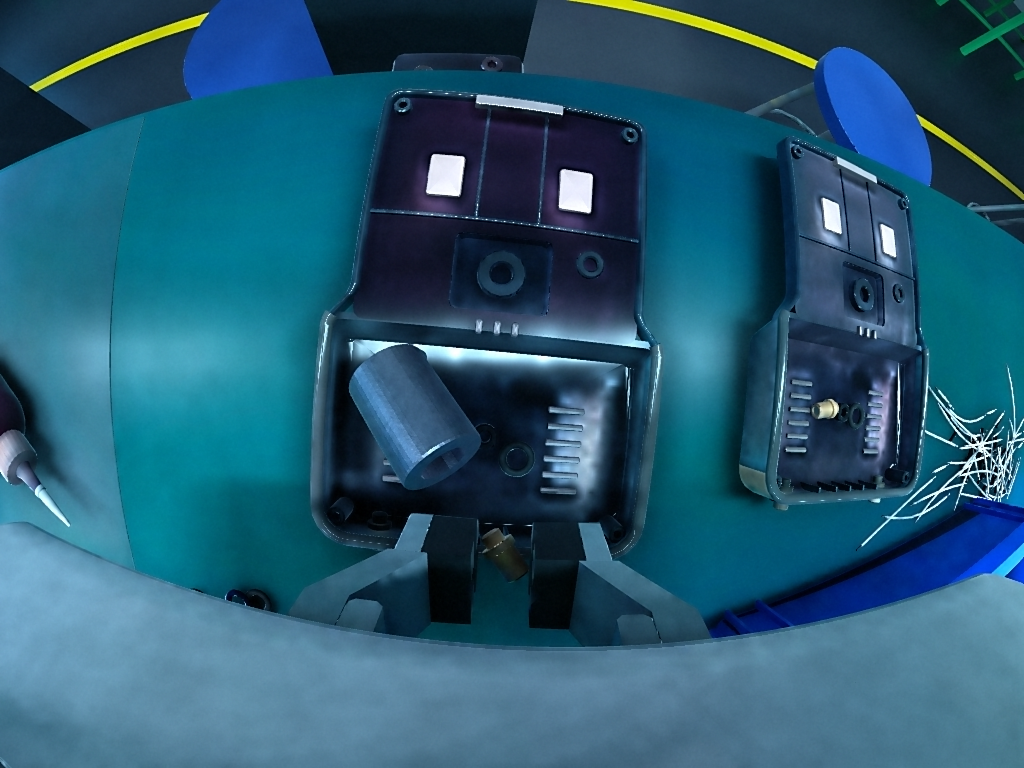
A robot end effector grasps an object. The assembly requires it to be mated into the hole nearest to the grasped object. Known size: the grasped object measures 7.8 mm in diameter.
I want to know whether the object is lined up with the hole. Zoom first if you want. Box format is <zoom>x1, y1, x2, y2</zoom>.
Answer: <zoom>380, 380, 620, 620</zoom>
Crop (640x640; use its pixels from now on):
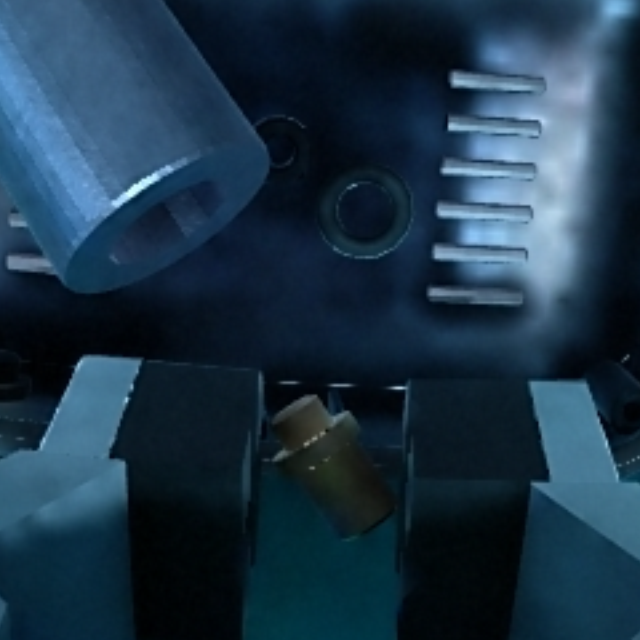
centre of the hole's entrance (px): [169, 223]
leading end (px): [290, 406]
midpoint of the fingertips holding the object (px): [332, 435]
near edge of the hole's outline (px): [156, 203]
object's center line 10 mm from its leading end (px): [357, 504]
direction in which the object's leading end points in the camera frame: [-0.55, -0.82, 0.15]
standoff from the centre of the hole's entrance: 19.8 mm
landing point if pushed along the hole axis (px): [162, 220]
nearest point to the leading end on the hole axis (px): [295, 406]
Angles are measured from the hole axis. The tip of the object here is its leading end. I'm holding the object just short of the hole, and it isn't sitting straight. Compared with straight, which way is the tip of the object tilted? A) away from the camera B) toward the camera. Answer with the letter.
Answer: B
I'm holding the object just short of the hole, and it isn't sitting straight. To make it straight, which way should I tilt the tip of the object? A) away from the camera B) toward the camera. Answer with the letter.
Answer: A
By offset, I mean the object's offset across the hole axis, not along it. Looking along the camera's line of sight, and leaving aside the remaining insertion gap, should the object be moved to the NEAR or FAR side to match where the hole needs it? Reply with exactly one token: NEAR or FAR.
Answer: FAR
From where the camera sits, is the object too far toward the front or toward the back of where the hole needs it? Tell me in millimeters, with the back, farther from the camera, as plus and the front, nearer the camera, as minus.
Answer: -1.7 mm
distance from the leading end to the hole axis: 1.7 mm
